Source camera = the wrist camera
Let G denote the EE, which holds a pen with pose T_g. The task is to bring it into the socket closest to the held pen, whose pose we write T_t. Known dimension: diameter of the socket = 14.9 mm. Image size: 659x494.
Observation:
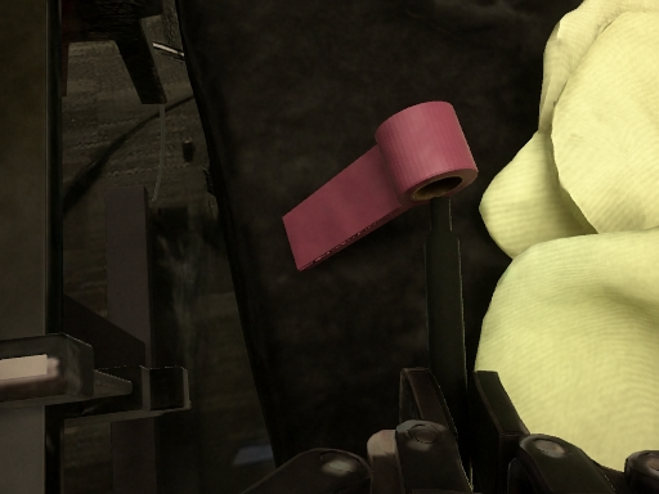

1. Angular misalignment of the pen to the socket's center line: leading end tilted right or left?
right

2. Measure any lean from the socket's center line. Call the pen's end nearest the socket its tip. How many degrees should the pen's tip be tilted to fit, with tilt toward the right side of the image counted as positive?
-16°

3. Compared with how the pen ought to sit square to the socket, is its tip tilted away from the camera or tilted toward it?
Away from the camera

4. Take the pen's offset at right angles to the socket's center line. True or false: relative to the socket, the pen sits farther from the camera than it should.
True

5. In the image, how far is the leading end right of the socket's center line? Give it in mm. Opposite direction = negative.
-0.8

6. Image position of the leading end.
(439, 200)

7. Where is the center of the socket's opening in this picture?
(437, 188)

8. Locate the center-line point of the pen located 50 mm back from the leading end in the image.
(447, 368)

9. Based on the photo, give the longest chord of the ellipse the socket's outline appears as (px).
52 px

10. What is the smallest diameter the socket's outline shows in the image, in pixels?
15 px

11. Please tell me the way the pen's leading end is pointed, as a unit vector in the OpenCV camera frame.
[0.02, -0.94, 0.34]

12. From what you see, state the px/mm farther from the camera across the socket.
1.0

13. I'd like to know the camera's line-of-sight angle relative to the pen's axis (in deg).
66 degrees

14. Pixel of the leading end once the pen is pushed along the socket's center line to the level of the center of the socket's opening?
(436, 192)
